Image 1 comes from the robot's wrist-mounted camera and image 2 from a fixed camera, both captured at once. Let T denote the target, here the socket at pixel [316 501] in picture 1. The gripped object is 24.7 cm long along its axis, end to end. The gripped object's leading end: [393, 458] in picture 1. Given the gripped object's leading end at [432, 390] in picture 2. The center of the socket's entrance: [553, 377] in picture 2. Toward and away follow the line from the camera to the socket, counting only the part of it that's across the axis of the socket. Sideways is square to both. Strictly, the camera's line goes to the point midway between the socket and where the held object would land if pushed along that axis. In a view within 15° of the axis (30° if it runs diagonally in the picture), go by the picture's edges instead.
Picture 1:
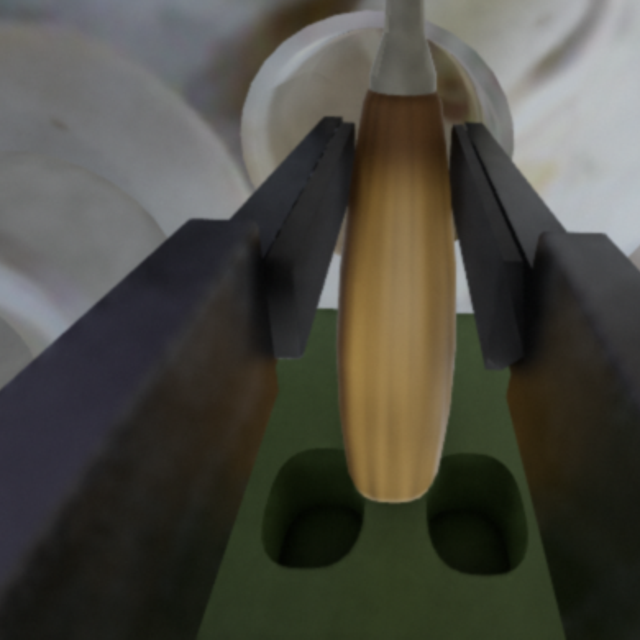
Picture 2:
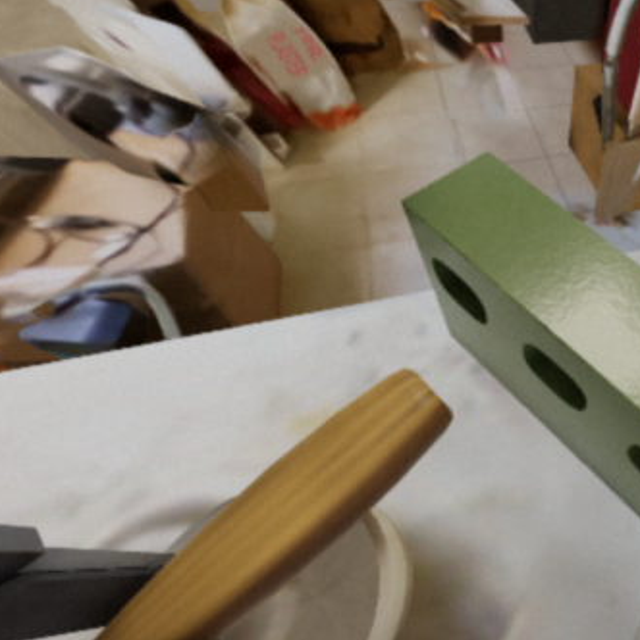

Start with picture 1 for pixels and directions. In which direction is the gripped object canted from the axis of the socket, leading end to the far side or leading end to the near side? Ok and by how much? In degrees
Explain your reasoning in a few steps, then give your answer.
Leading end at [393, 458]
50 mm back along its center line: [397, 310]
If it were straight, that would be at [396, 325]
The difference has a component of 14.3 px to the far side
At about 3.83 px/mm, that's 14.3 / 3.83 = 3.7 mm
Its tail end leans asin(3.7 / 50) = 4° that way, so its leading end points to the near side
Answer: near side, 4°

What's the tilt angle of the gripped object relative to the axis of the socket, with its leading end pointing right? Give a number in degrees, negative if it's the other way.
-1

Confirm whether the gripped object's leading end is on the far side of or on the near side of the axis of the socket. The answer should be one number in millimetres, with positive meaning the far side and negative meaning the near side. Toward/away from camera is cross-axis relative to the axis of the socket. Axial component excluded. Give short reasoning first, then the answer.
Picture 1: leading end at [393, 458], socket at [316, 501]
Picture 2: leading end at [432, 390], socket at [553, 377]
Let g be the gap along the axis, d the offset away from picture 1's camera, and s the offset to the right in picture 1
s ≈ 23.0 mm
In picture 1 it looks 0.4 mm out along the axis: 0.4 g + 0.9 d - 0.16 s = 0.4
In picture 2 it looks 31.6 mm out along the axis: 0.96 g + 0.26 d + 0.13 s = 31.6
Solving: g = 32.5 mm, d = -9.9 mm
Answer: -9.9

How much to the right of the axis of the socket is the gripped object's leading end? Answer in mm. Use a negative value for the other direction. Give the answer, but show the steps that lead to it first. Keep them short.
Leading end at [393, 458], socket at [316, 501]
Gap along the axis ≈ 32.7 mm
Pushed straight in, it lands at [392, 523]
Its miss has a component of 77.0 px right
Scale that way ≈ 3.35 px/mm
Offset = 77.0 / 3.35 = 23.0 mm
Answer: 23.0

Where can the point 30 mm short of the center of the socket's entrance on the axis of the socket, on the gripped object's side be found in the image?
[310, 442]

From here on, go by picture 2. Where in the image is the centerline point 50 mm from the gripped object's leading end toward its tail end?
[294, 512]

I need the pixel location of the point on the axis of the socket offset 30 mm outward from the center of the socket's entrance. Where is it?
[490, 439]

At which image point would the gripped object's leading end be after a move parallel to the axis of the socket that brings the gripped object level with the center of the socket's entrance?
[505, 329]

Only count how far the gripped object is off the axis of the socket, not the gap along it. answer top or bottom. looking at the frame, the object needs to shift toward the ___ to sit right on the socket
bottom

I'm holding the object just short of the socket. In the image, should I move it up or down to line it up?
down

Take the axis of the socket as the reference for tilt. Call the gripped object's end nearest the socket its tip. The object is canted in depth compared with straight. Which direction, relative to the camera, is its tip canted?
Toward the camera

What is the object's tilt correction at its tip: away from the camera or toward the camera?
The tip needs 4° away from the camera.
